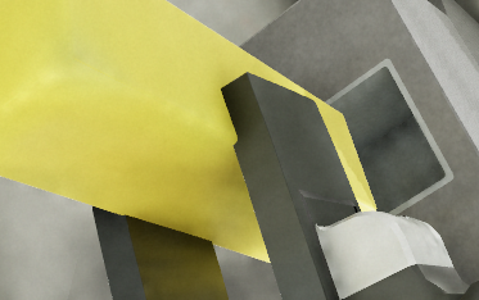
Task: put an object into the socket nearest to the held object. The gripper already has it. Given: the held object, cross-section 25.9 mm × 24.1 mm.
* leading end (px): (310,188)
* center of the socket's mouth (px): (359,155)
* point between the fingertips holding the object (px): (204,140)
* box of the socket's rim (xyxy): [283, 64, 447, 248]
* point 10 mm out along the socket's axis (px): (337,148)

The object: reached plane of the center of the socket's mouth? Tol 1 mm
no
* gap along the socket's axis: 7.7 mm
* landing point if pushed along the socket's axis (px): (328,192)

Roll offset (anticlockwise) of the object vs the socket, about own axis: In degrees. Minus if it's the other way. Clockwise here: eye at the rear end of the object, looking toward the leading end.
-3

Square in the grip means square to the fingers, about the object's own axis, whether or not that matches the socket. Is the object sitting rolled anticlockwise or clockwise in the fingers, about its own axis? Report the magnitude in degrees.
1° anticlockwise

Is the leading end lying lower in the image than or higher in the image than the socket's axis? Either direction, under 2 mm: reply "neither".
lower

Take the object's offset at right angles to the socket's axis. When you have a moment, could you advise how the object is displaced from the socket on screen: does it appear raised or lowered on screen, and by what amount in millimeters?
Lowered, 9.5 mm

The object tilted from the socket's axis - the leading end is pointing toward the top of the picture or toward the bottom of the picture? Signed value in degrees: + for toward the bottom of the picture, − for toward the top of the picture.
8

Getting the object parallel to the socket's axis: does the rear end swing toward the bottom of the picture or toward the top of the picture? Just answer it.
down

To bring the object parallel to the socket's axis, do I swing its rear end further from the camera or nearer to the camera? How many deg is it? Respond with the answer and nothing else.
4° nearer

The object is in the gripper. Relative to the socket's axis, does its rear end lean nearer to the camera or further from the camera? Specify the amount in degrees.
4° further

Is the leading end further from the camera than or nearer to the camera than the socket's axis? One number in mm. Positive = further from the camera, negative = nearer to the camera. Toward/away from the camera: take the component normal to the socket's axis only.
5.3

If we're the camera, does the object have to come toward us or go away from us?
toward us
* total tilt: 9°
